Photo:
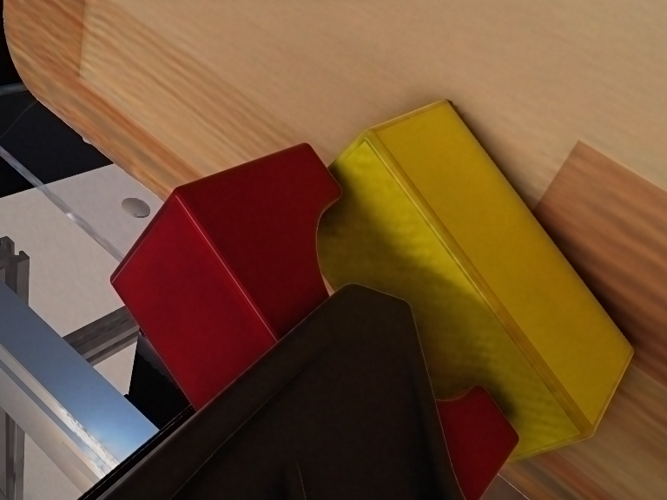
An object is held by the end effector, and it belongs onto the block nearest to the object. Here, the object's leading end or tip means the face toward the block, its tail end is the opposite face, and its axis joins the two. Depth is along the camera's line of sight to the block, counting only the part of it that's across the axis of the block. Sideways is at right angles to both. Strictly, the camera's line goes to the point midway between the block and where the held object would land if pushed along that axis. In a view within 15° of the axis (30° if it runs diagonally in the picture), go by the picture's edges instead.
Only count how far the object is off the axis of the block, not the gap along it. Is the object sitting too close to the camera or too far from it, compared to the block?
Too far
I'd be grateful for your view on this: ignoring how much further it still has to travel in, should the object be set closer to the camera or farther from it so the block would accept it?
closer
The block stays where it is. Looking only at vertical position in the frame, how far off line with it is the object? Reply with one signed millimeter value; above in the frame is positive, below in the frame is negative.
+5.9 mm
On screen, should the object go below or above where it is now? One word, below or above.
below
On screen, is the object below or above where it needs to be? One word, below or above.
above
